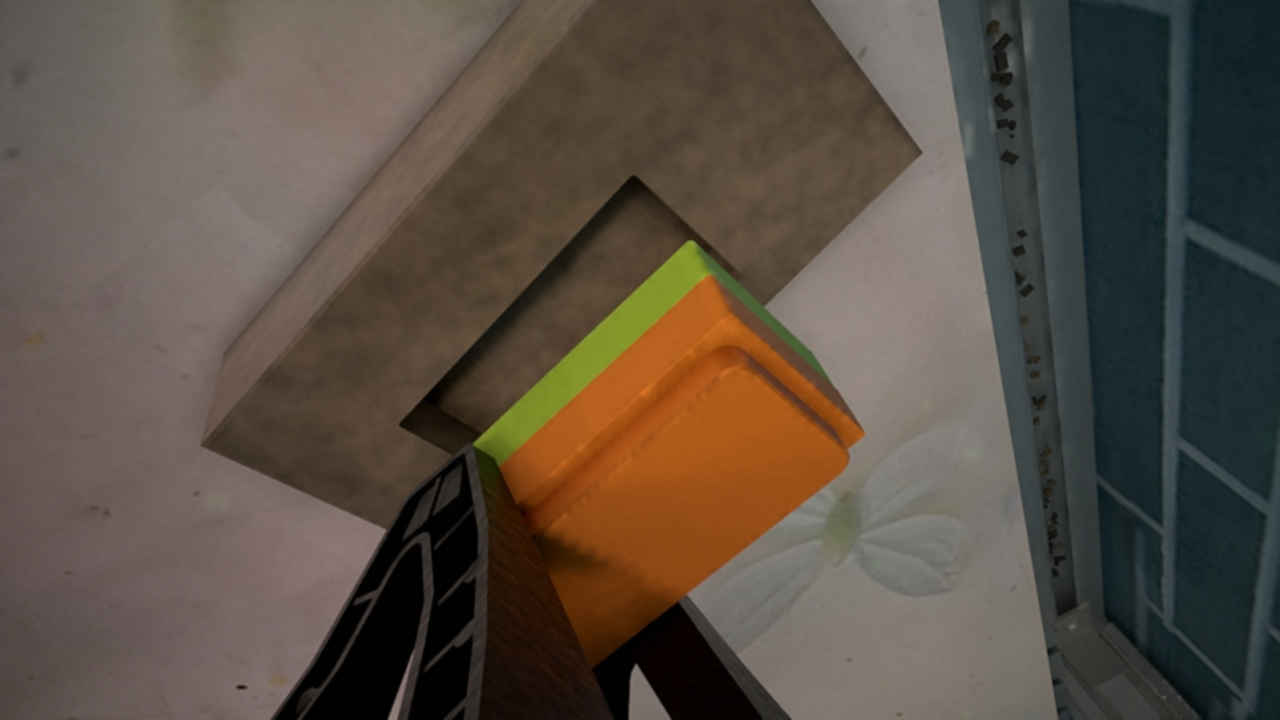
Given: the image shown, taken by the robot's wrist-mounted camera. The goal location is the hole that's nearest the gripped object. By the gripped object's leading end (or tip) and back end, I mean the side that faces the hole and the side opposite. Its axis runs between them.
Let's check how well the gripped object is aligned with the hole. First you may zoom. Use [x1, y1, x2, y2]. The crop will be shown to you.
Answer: [140, 80, 780, 720]
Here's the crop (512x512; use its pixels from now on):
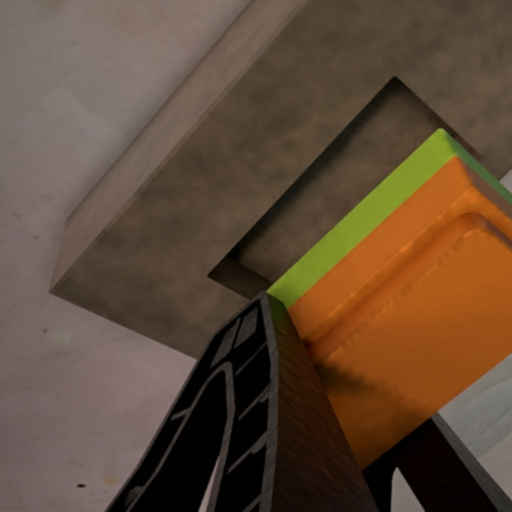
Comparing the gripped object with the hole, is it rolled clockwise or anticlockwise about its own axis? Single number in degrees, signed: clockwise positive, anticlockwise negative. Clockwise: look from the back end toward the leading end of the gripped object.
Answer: 0
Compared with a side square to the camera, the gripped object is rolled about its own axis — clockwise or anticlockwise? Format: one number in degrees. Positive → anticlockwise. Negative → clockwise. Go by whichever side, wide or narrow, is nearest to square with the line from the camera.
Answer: 33
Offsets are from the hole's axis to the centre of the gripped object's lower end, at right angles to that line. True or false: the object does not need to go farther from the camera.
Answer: False
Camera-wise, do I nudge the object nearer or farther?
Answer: farther
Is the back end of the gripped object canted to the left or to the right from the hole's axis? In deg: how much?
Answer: 5° left
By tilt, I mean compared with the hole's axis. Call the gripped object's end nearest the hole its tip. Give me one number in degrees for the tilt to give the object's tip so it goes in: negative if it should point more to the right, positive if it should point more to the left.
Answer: +5°
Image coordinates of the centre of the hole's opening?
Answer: (345,215)
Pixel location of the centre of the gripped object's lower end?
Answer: (374,282)
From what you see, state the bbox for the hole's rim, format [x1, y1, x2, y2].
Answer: [205, 74, 482, 330]
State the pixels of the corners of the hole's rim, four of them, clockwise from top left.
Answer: (394,74), (482,156), (306,330), (205,276)
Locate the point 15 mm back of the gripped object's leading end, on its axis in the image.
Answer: (387,334)
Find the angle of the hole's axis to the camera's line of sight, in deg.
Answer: 34
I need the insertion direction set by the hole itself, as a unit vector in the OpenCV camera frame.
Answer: [-0.28, -0.53, 0.80]
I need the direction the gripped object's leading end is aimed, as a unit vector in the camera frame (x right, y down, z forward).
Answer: [-0.19, -0.55, 0.81]
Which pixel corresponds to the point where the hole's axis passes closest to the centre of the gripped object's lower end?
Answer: (376,291)
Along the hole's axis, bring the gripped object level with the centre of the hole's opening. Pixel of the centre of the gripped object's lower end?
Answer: (343,207)
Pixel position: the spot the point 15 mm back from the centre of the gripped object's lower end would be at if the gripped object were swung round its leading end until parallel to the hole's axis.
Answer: (394,332)
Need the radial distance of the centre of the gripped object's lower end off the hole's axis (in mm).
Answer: 2.4
